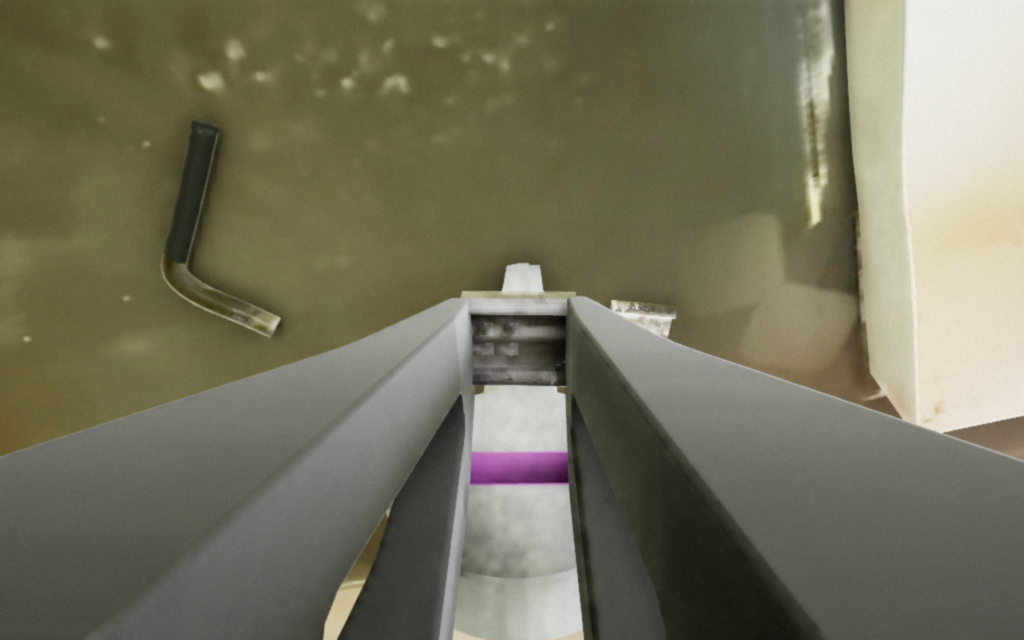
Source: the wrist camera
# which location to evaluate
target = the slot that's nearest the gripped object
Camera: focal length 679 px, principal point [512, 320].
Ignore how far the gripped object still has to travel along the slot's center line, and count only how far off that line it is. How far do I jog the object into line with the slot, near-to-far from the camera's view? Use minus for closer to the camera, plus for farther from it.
-2 mm
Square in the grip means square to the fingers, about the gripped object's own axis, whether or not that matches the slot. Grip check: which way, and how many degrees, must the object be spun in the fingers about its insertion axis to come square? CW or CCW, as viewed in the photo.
CCW 2.6°
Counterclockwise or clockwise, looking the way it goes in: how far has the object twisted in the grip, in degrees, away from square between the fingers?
clockwise, 2.6 degrees
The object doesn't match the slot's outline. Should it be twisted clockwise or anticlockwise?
anticlockwise
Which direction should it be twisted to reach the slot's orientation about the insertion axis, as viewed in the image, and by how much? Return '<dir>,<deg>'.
counterclockwise,2.6
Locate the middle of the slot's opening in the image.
[518, 467]
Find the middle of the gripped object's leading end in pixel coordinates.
[520, 380]
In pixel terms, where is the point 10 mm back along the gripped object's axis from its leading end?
[518, 319]
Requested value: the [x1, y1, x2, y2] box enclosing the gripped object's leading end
[464, 371, 574, 390]
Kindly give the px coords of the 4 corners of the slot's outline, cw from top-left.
[461, 453], [576, 452], [578, 483], [457, 483]
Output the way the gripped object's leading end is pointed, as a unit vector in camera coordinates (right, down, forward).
[0.03, 0.86, 0.51]
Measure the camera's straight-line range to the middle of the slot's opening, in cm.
10.3 cm
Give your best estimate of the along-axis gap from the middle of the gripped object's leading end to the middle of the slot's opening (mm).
14 mm
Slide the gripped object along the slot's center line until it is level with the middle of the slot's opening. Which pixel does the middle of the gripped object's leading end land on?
[522, 457]
